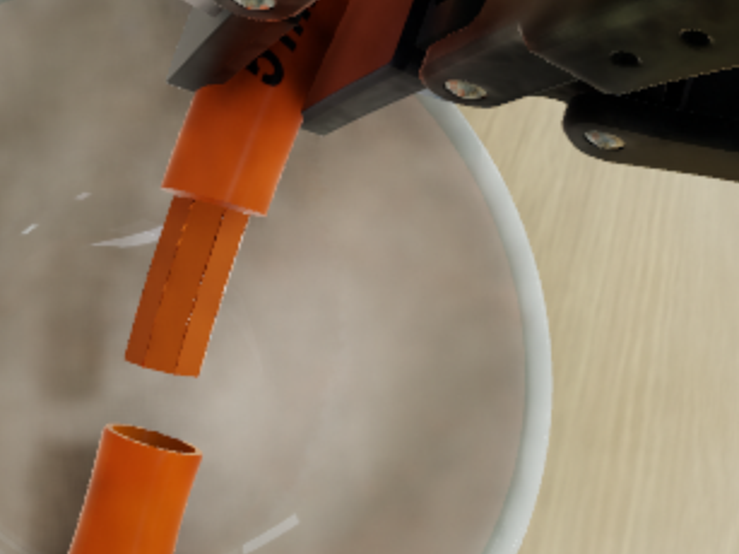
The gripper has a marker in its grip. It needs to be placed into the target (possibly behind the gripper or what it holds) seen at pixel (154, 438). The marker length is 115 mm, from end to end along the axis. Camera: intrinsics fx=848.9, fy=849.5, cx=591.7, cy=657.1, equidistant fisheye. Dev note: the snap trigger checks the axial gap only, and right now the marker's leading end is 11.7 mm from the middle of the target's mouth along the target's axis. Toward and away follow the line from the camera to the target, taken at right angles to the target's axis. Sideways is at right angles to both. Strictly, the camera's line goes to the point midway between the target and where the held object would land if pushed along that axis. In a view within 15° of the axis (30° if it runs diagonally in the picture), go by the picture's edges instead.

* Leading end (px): (162, 366)
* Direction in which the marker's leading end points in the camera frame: [-0.35, 0.88, 0.30]
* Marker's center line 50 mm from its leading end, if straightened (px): (283, 78)
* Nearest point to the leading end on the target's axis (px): (176, 370)
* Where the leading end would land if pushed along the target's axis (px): (140, 436)

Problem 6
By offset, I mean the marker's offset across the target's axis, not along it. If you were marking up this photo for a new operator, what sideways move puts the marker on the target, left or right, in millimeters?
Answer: Right, 2 mm

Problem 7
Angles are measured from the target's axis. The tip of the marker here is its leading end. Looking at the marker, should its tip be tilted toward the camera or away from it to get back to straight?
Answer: toward

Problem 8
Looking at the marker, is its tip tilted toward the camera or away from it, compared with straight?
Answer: away

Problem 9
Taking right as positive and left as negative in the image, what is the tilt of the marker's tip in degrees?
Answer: 4°

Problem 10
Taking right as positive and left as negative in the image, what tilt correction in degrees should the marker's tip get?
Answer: -4°

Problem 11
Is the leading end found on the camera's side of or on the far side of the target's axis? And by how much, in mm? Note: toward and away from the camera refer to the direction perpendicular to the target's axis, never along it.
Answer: Hard to tell from this view: probably between 7 mm to the camera's side and 3 mm to the far side. I'd look again from closer, or from another side.
